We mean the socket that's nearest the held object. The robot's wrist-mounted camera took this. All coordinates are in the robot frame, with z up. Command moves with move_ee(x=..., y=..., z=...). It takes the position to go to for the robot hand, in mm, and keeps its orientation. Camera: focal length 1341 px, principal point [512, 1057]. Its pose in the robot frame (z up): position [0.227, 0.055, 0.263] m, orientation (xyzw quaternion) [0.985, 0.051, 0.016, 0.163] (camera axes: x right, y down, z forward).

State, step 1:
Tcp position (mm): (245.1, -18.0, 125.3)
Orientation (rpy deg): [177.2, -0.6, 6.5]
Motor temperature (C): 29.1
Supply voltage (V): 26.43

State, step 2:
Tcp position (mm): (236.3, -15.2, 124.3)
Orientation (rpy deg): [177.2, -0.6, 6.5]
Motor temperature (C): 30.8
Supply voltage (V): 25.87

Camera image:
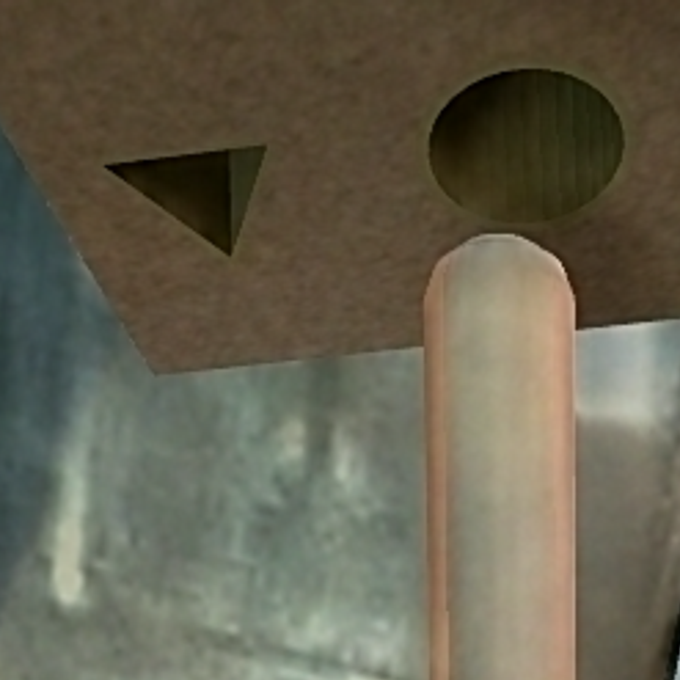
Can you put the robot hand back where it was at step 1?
move_ee(x=245.1, y=-18.0, z=125.3)
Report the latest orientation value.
[177.2, -0.6, 6.5]
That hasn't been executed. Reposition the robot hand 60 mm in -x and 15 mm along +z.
move_ee(x=176.3, y=-15.2, z=139.3)
